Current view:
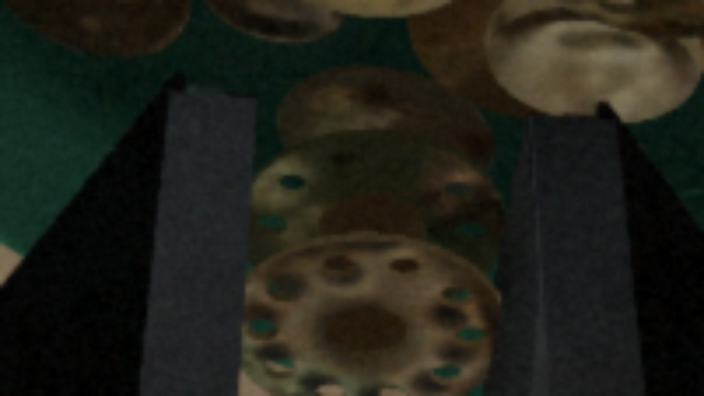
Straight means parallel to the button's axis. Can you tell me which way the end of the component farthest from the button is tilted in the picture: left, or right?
Right

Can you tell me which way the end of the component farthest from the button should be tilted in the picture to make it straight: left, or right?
Left

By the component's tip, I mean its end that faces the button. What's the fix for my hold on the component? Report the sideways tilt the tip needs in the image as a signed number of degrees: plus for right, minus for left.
8°

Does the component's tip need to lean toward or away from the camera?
It needs to lean toward the camera.

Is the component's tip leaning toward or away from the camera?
It's leaning away from the camera.

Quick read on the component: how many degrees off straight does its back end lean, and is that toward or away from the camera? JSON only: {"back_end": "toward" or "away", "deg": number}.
{"back_end": "toward", "deg": 13}

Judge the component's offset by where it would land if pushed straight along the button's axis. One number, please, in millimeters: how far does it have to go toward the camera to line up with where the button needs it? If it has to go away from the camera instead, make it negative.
-1.9 mm

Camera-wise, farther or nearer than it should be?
Nearer

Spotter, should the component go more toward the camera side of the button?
No
